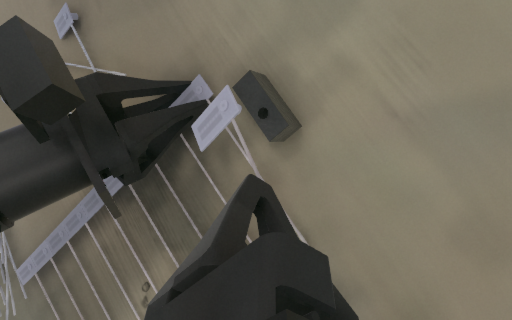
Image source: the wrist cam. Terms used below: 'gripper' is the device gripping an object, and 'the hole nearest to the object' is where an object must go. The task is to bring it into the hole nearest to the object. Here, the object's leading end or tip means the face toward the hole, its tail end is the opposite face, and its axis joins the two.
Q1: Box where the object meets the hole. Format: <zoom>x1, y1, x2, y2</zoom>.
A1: <zoom>210, 80, 310, 180</zoom>
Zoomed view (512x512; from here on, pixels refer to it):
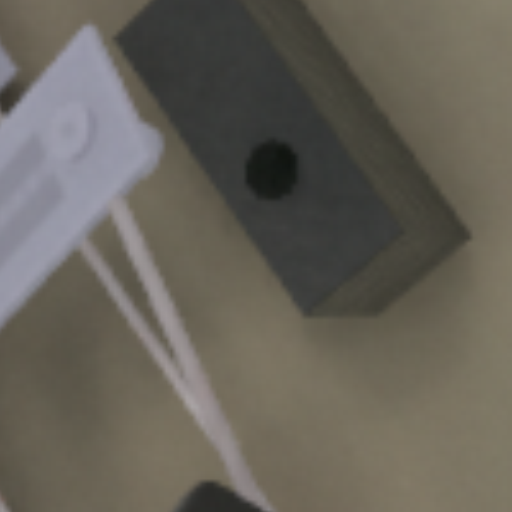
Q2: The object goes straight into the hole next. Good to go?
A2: Not yet. Swing the object's tail end 5.8 deg toward the bottom of the picture and 15.6 deg nearer to the camera, pivoting on its leading end. Then push it straight in.
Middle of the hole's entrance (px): (272, 170)
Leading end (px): (143, 151)
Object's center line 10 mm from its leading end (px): (81, 133)
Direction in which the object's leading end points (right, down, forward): [0.67, 0.09, 0.73]
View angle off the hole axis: 27.4 deg
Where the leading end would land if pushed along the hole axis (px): (273, 168)
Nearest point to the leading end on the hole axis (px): (142, 153)
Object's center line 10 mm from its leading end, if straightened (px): (97, 145)
